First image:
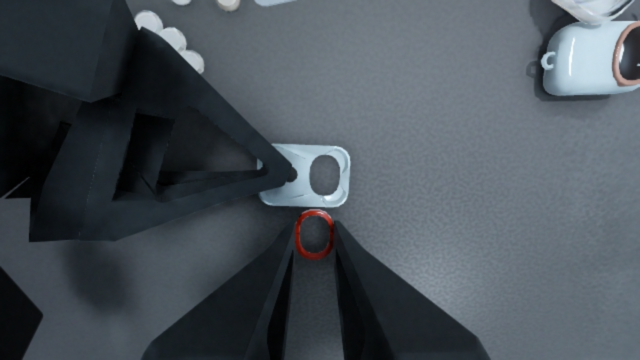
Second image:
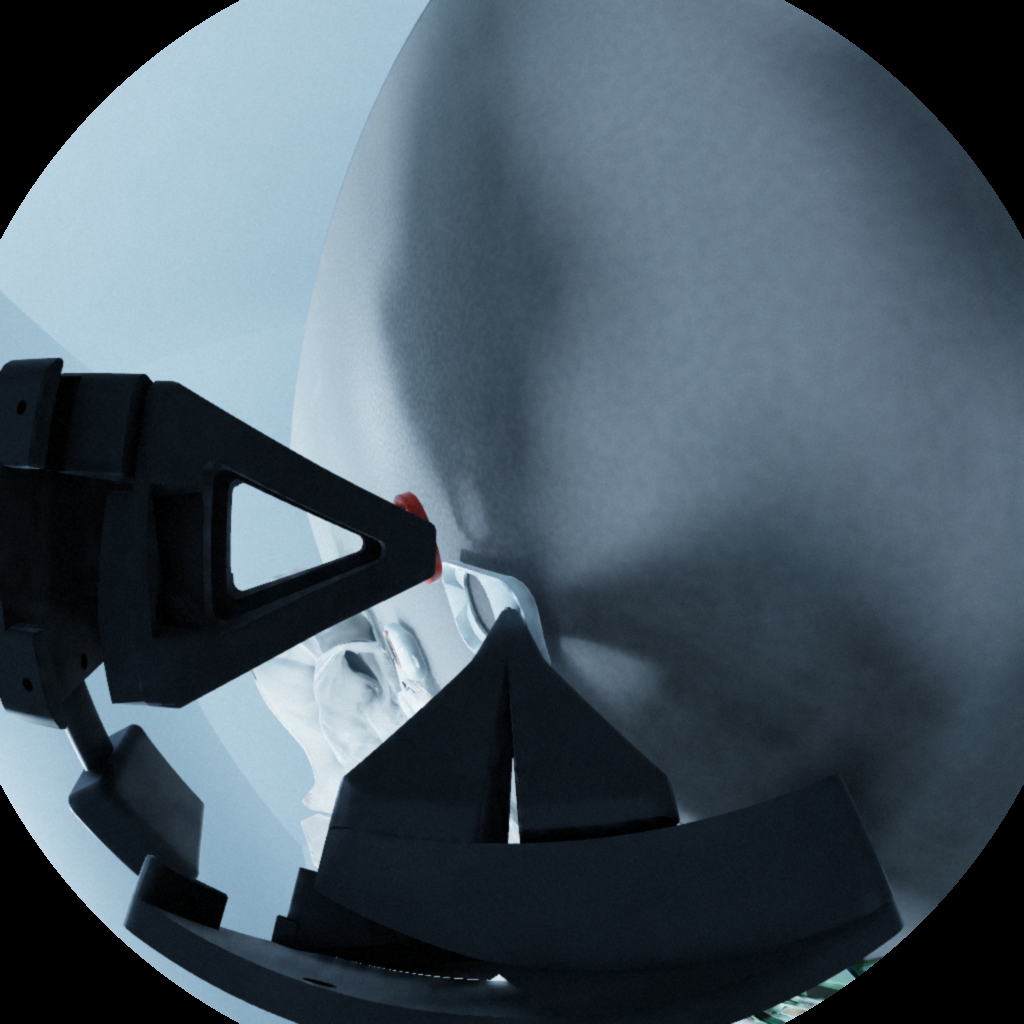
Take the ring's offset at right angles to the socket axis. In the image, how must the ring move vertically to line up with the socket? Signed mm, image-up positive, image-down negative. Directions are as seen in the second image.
-31.6 mm
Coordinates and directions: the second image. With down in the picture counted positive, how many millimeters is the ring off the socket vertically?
-31.6 mm
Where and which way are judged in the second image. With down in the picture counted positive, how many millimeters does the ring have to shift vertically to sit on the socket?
31.6 mm
